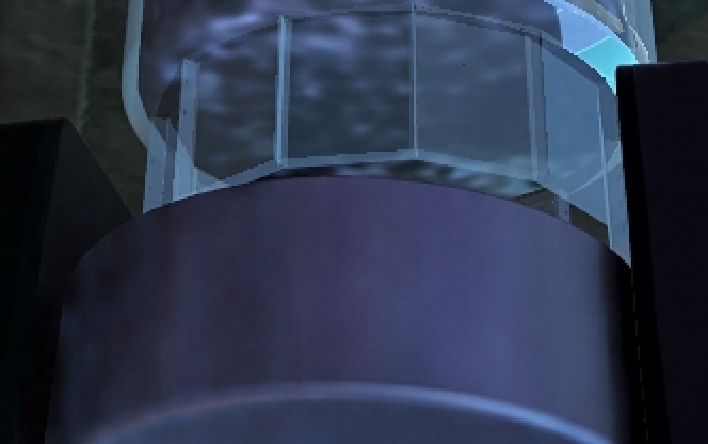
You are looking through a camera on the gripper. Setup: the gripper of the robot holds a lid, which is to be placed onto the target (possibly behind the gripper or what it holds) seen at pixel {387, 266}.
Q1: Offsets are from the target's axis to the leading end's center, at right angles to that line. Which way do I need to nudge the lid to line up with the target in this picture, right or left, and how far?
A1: Right, 2.3 mm

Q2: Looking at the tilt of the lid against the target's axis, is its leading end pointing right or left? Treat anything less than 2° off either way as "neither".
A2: neither

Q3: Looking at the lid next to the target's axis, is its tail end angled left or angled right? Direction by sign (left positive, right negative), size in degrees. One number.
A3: 1

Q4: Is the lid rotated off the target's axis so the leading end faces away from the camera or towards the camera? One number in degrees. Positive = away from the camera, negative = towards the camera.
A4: 4

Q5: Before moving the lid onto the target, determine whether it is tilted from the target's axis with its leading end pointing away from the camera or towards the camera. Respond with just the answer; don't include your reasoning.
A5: away

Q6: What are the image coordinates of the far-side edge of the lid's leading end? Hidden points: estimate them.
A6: [357, 441]

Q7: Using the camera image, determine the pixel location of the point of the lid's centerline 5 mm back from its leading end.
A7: [355, 389]

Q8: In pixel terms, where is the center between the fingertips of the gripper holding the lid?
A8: [357, 139]

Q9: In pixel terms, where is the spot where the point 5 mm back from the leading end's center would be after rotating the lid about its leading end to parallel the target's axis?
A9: [356, 390]

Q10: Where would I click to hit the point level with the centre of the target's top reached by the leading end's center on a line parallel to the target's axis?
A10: [357, 263]
